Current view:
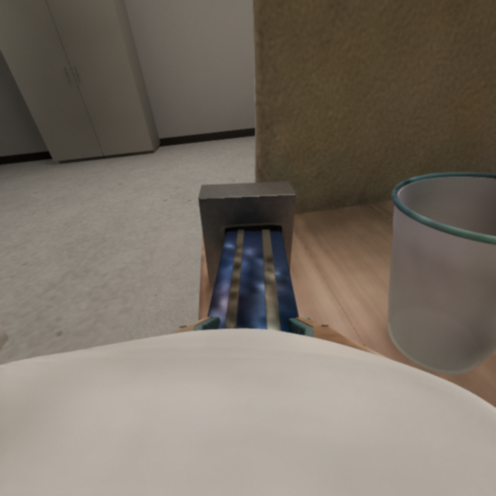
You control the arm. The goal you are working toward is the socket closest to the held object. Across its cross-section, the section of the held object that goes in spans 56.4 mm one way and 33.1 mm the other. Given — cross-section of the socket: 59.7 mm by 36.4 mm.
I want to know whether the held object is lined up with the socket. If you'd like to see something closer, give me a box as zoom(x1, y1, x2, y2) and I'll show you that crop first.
zoom(170, 180, 360, 370)
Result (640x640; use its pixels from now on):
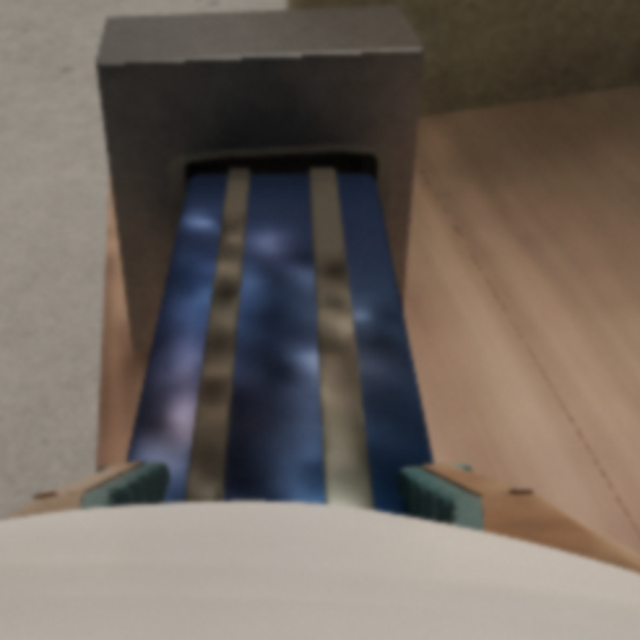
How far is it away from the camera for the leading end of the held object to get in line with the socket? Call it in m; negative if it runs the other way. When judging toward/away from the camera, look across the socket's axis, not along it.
0.000
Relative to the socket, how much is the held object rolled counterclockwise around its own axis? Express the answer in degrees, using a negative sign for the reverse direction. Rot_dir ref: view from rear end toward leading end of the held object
0
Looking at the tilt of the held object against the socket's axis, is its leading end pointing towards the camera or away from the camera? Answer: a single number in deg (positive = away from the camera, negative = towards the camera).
4
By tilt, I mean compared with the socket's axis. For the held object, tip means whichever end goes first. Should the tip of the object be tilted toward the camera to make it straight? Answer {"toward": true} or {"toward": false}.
{"toward": true}
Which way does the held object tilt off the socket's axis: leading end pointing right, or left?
Right
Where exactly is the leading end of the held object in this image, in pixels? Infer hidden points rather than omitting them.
(282, 215)
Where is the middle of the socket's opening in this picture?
(281, 206)
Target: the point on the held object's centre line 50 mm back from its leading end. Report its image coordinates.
(281, 306)
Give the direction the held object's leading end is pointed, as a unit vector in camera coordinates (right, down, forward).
[0.02, -0.48, 0.88]
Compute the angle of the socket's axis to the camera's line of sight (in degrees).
31 degrees
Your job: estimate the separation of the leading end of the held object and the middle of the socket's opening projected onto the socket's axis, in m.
0.005 m
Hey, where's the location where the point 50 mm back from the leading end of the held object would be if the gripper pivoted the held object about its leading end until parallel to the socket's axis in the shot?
(298, 314)
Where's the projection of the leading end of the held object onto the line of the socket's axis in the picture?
(282, 214)
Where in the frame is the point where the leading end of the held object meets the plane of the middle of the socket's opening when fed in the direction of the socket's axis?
(280, 207)
